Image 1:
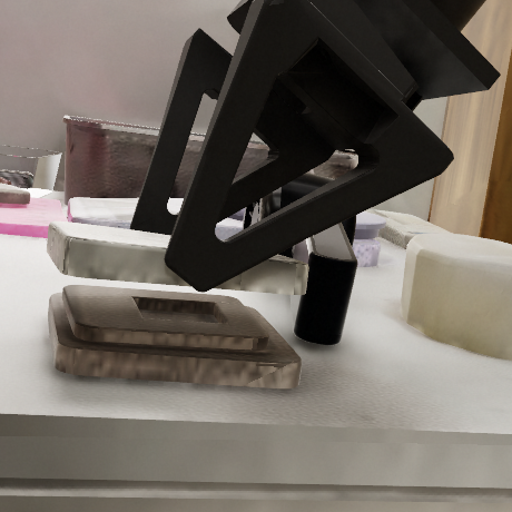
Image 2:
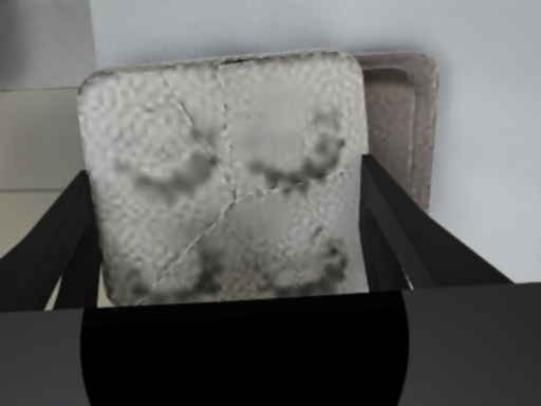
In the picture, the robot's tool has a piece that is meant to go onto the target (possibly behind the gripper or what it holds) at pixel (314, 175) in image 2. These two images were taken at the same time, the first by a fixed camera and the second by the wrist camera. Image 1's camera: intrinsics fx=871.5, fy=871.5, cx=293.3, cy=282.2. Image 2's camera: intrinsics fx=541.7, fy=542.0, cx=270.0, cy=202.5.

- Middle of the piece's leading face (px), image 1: (175, 271)
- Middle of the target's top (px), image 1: (162, 307)
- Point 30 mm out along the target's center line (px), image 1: (172, 224)
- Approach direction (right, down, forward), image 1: [-0.14, 0.98, 0.17]
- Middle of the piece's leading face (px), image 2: (231, 190)
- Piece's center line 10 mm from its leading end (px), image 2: (231, 200)
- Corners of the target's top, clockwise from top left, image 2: (211, 72), (420, 69), (406, 267), (221, 269)
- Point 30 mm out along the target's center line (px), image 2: (321, 204)
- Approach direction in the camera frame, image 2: [0.01, -0.32, 0.95]
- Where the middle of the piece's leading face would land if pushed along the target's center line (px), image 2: (235, 174)
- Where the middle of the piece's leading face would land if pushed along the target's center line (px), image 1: (169, 325)

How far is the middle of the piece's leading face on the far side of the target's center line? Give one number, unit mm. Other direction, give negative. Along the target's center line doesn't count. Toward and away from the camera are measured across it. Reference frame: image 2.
0

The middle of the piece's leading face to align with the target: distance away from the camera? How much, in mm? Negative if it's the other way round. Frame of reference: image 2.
0

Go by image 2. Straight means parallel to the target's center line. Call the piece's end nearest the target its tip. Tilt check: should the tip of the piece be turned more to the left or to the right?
right

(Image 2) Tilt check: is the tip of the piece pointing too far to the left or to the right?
left

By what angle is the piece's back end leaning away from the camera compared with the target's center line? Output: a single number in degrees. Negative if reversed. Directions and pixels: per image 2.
0

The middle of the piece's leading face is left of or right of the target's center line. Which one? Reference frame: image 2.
Left

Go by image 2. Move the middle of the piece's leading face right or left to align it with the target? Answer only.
Right

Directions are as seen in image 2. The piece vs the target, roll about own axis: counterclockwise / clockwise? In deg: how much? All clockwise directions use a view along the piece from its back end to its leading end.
Counterclockwise, 4°
